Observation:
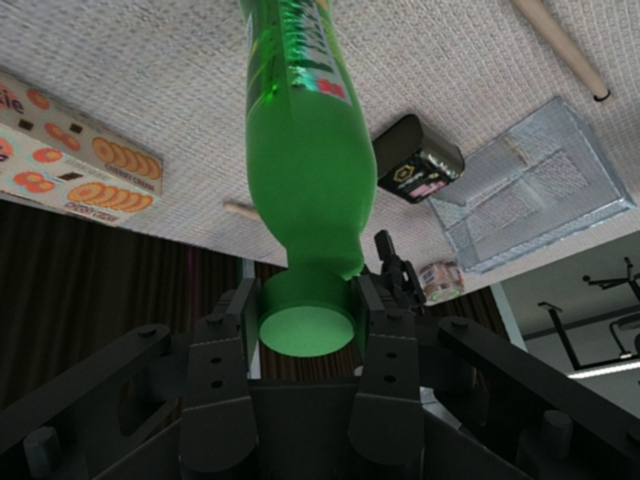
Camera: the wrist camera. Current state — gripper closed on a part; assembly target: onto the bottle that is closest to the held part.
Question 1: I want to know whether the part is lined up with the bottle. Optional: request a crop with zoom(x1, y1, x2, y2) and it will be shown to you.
zoom(200, 180, 440, 420)
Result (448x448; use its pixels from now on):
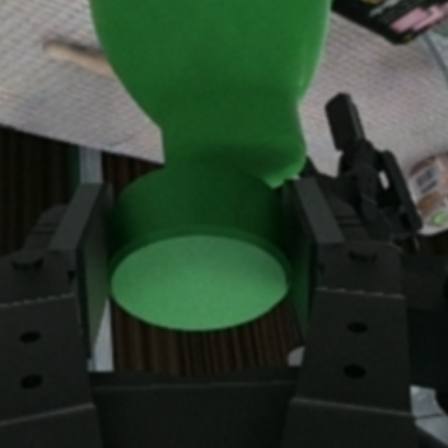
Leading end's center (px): [198, 220]

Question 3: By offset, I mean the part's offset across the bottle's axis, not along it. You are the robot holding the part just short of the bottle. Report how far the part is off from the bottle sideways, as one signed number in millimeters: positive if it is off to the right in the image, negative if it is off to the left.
-10.6 mm

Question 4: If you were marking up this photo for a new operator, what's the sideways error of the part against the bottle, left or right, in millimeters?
Left, 10.6 mm

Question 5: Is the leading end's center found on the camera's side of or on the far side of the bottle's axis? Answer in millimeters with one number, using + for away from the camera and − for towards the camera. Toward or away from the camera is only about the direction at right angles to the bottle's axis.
2.1
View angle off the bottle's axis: 66.7°
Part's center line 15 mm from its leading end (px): [198, 276]
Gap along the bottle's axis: 10.0 mm

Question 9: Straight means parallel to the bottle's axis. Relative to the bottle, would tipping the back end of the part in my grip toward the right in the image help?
Yes

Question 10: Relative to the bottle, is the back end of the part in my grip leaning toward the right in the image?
No
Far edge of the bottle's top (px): [239, 197]
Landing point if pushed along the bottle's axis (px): [193, 181]

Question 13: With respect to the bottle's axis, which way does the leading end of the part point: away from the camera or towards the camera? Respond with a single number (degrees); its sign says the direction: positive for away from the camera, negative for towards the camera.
17.4

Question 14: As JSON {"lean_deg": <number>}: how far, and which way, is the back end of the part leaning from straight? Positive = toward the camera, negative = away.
{"lean_deg": 17.4}
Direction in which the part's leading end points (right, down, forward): [-0.03, -0.70, 0.72]
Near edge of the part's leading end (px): [190, 163]
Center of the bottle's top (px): [237, 171]
